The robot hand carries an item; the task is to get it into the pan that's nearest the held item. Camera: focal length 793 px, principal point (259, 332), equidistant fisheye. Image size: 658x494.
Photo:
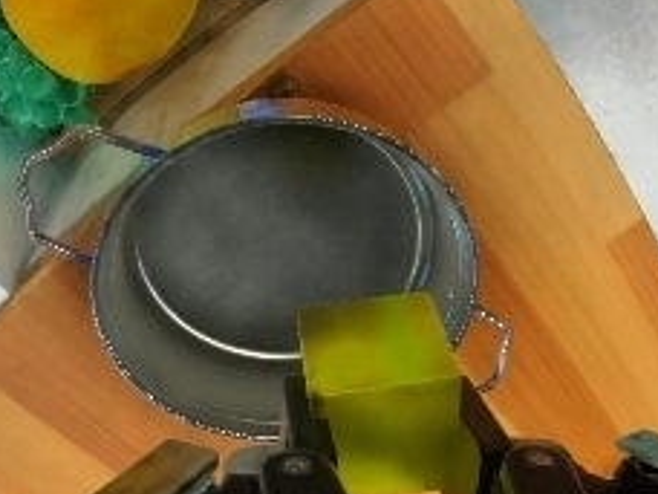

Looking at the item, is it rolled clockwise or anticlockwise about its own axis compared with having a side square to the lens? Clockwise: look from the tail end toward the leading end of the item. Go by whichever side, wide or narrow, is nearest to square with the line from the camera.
clockwise
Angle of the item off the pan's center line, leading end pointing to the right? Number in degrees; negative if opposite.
-1
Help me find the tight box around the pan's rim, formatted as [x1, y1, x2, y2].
[97, 125, 472, 436]
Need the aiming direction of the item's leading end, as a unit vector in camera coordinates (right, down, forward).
[-0.05, -0.59, 0.81]
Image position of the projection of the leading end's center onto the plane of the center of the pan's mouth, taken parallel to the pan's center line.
(349, 281)
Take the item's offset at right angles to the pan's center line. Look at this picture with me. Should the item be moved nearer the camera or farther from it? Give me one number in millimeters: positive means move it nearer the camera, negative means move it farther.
-3 mm
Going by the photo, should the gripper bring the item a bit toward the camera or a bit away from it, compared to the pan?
A bit away from the camera, 3 mm.
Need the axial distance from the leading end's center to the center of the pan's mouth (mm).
29 mm
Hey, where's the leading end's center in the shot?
(366, 355)
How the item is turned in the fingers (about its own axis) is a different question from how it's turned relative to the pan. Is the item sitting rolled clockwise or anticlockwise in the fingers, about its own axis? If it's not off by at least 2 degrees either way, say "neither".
anticlockwise
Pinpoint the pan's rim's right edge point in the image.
(473, 268)
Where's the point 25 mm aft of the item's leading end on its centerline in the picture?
(385, 433)
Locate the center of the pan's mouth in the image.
(287, 301)
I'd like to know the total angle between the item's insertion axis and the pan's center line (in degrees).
1 degree
